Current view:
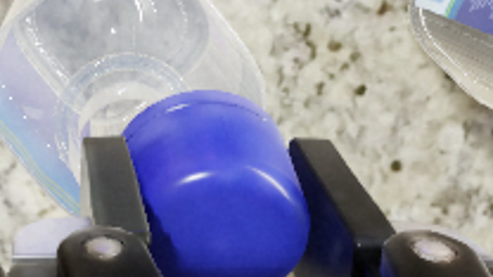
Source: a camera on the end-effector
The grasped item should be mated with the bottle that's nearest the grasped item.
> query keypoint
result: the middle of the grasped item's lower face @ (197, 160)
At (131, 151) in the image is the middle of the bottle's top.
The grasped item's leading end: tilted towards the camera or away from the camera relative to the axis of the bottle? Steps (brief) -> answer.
Leading end at (197, 160)
20 mm back along its center line: (217, 236)
If it were straight, that would be at (212, 198)
The difference has a component of 41.4 px away from the camera
At about 6.04 px/mm, that's 41.4 / 6.04 = 6.9 mm
Its tail end leans asin(6.9 / 20) = 20° that way, so its leading end points towards the camera
Final answer: towards
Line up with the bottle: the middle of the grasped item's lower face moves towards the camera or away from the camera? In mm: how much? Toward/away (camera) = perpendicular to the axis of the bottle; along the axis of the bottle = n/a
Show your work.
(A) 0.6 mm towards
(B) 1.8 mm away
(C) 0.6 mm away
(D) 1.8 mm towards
Leading end at (197, 160), bottle at (131, 151)
Gap along the axis ≈ 22.0 mm
Pushed straight on, it lands at (185, 128)
Its miss has a component of 8.6 px towards the camera
Scale that way ≈ 4.82 px/mm
Offset = 8.6 / 4.82 = 1.8 mm
Final answer: B
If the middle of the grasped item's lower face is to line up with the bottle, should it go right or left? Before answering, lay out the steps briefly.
Leading end at (197, 160), bottle at (131, 151)
Gap along the axis ≈ 22.0 mm
Pushed straight on, it lands at (185, 128)
Its miss has a component of 58.2 px right
Scale that way ≈ 4.99 px/mm
Offset = 58.2 / 4.99 = 11.7 mm
Final answer: left
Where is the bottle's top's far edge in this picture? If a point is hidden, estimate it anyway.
(147, 209)
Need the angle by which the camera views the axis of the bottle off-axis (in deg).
17
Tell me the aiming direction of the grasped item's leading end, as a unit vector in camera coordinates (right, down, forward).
[-0.01, -0.48, 0.87]
